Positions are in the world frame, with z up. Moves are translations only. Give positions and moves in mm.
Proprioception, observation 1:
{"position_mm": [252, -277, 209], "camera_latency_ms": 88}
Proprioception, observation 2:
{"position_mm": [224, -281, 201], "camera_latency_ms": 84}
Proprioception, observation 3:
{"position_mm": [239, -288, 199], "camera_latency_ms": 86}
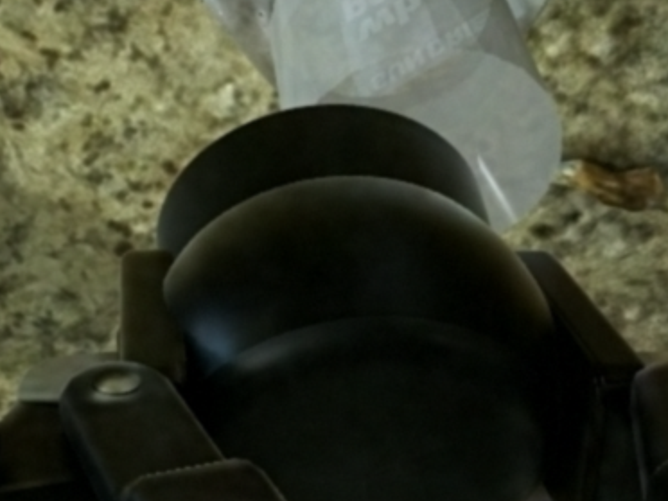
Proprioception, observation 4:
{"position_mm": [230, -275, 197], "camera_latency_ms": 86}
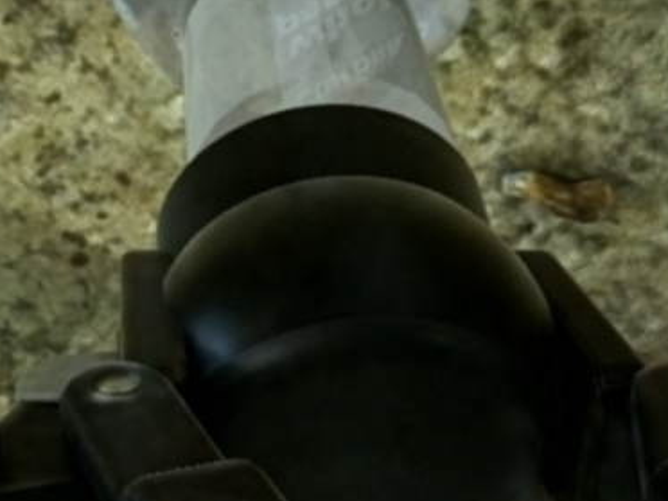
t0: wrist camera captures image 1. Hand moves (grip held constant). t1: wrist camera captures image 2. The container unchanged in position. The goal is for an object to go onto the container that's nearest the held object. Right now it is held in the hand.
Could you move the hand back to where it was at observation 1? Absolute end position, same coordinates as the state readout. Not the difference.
[252, -277, 209]
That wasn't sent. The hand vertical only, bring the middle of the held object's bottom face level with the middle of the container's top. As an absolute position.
[230, -275, 184]
